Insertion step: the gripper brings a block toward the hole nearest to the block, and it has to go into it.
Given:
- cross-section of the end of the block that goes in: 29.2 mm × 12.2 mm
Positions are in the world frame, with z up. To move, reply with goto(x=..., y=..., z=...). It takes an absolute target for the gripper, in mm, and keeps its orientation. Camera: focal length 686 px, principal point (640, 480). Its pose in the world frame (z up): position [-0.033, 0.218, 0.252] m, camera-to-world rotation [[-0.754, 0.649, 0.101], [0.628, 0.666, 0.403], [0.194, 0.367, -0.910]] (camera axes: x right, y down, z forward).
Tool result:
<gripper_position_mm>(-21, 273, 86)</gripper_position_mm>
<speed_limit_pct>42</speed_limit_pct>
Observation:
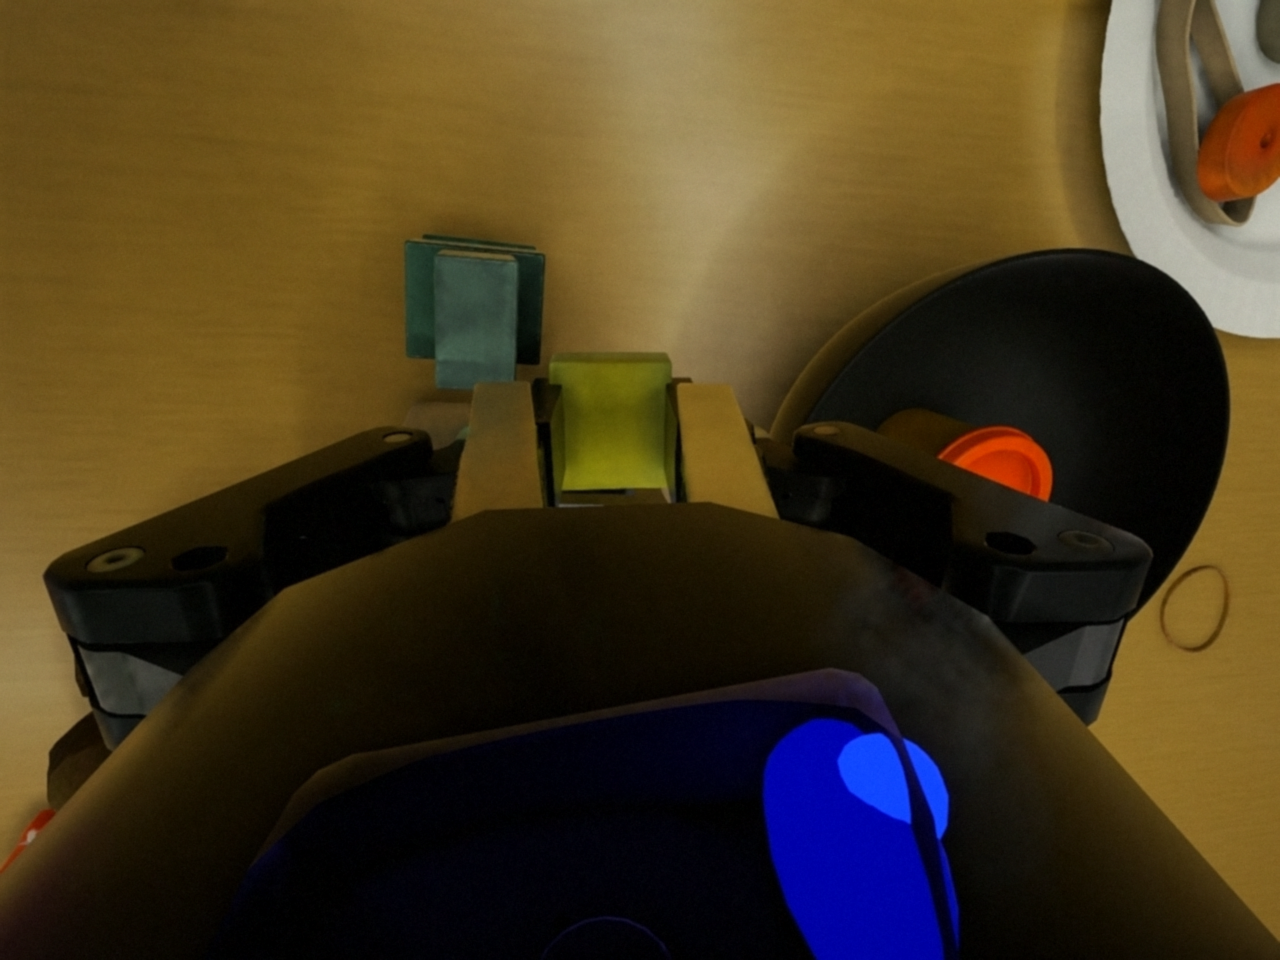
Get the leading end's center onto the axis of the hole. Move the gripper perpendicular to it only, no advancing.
goto(x=-15, y=267, z=74)
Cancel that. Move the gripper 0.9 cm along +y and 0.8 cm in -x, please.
goto(x=-29, y=282, z=86)
